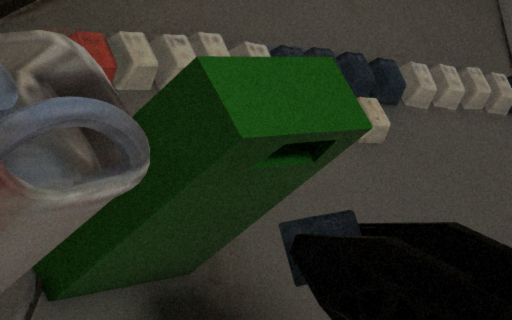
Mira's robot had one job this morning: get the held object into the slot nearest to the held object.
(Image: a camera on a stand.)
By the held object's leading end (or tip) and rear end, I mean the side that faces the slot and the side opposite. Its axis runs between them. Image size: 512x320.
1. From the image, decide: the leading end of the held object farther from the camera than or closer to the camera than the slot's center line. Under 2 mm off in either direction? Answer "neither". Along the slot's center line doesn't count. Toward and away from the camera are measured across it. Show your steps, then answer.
Leading end at [319, 214], slot at [297, 153]
Gap along the axis ≈ 15.0 mm
Pushed straight in, it lands at [294, 169]
Its miss has a component of 12.1 px farther from the camera
Scale that way ≈ 0.98 px/mm
Offset = 12.1 / 0.98 = 12.3 mm
=> Farther
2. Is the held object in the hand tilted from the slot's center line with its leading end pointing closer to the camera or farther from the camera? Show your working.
If it were straight, the held object would be seen about 77° from end-on
It's seen about 87° from end-on
Its rear end leans 87 - 77 = 10° farther from the camera, so its leading end points closer to the camera
=> Closer
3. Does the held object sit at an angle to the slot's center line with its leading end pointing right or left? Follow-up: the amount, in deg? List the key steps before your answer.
Leading end at [319, 214]
10 mm back along its center line: [328, 248]
If it were straight, that would be at [336, 244]
The difference has a component of 9.1 px left
At about 3.56 px/mm, that's 9.1 / 3.56 = 2.6 mm
Its rear end leans asin(2.6 / 10) = 15° that way, so its leading end points right
=> 15° right
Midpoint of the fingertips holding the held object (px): [324, 236]
